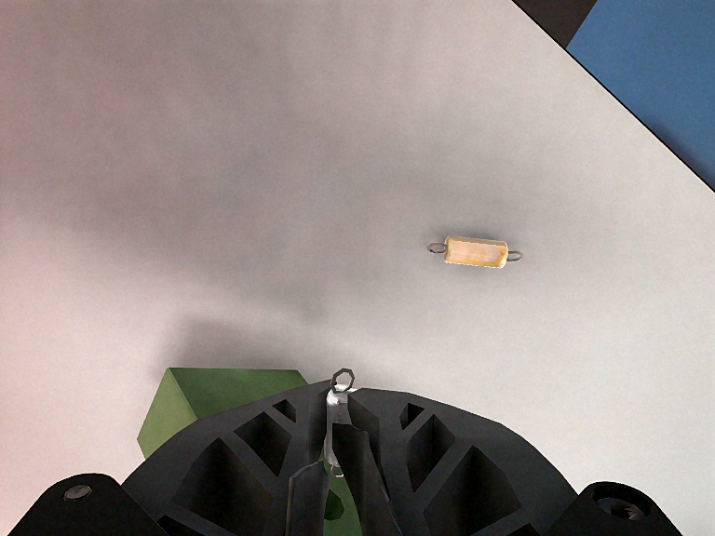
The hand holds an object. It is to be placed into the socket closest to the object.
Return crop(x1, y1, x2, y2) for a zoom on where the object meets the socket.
crop(230, 296, 470, 536)
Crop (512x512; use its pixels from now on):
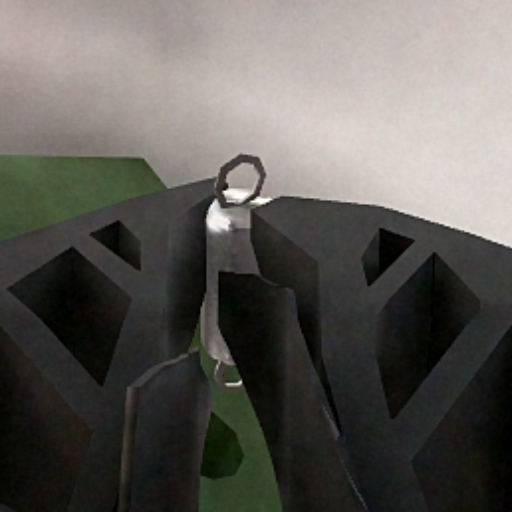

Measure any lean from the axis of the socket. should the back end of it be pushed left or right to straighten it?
right

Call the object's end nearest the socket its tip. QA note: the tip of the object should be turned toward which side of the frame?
Left

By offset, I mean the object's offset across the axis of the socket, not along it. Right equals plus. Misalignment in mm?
1.1 mm

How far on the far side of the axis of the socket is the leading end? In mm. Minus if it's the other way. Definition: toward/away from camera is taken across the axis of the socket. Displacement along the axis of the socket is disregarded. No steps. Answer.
4.3

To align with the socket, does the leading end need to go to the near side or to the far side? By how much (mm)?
4.3 mm to the near side
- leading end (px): [238, 392]
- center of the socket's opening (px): [199, 439]
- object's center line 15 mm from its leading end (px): [239, 260]
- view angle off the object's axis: 53.3°
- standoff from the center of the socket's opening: 4.0 mm
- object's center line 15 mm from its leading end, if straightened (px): [304, 275]
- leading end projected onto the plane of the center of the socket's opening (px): [222, 422]
